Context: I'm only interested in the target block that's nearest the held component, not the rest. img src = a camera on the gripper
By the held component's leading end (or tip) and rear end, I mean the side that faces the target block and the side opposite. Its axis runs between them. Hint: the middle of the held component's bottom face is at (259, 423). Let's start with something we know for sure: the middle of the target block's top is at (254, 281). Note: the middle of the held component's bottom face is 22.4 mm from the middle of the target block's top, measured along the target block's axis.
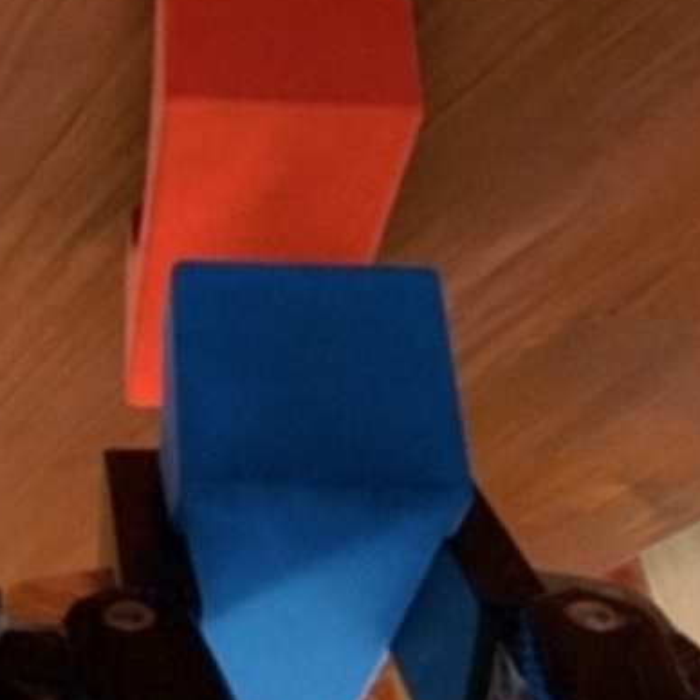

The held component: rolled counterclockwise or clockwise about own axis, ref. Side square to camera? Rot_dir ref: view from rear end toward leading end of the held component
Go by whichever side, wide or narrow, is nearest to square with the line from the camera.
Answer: clockwise
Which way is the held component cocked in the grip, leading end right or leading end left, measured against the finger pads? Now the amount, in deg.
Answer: right, 1 degree
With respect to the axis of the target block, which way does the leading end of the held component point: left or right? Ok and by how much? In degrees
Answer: left, 1 degree
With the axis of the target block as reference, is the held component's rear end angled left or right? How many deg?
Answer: right, 1 degree
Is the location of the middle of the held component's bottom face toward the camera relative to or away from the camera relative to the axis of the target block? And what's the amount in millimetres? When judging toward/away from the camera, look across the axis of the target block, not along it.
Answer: 0 mm
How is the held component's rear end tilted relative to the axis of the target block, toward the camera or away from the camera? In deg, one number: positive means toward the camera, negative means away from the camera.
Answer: 1
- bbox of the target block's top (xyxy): [123, 101, 429, 416]
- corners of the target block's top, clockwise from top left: (164, 101), (429, 112), (322, 416), (123, 408)
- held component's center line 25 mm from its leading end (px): (272, 601)
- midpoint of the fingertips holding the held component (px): (267, 525)
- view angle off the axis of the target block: 51 degrees
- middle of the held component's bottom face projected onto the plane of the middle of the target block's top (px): (253, 280)
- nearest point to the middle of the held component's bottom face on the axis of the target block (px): (260, 425)
